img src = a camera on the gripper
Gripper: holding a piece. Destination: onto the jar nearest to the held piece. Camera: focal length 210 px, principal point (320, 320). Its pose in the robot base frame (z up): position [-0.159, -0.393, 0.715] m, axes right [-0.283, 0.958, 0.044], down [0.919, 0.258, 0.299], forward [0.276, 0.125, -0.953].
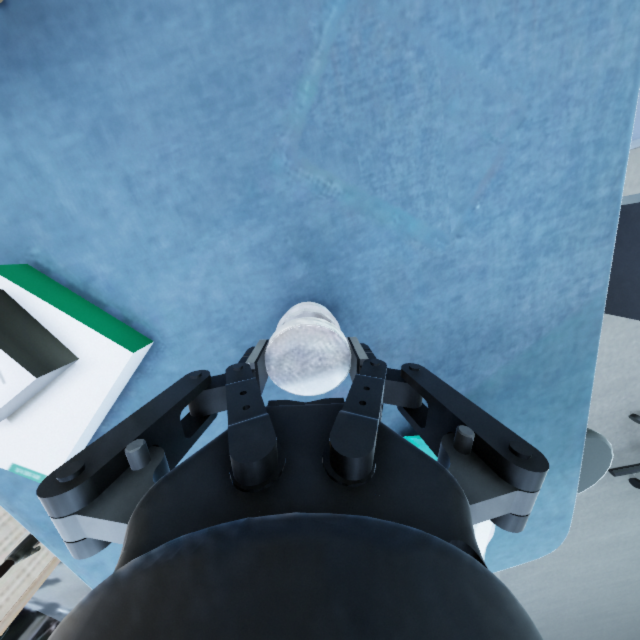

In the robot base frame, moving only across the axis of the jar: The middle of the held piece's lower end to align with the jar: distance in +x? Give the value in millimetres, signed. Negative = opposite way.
0
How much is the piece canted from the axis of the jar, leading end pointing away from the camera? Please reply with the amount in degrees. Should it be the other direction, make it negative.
-7
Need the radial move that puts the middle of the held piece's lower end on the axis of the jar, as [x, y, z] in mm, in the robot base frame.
[-0.1, -0.2, 0.0]
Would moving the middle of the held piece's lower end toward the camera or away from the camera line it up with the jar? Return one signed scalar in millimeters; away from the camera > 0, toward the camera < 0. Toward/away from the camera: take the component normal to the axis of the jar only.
0
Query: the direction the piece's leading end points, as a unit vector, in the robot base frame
[-0.11, -0.03, -0.99]
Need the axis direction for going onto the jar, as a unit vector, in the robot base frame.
[0.00, 0.00, -1.00]
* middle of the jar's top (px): (308, 341)
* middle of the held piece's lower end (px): (308, 353)
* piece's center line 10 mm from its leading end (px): (308, 362)
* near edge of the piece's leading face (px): (309, 316)
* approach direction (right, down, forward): [-0.04, -0.30, 0.95]
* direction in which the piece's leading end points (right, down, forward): [-0.04, -0.41, 0.91]
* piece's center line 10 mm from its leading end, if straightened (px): (308, 360)
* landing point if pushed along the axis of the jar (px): (308, 341)
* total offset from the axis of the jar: 0 mm
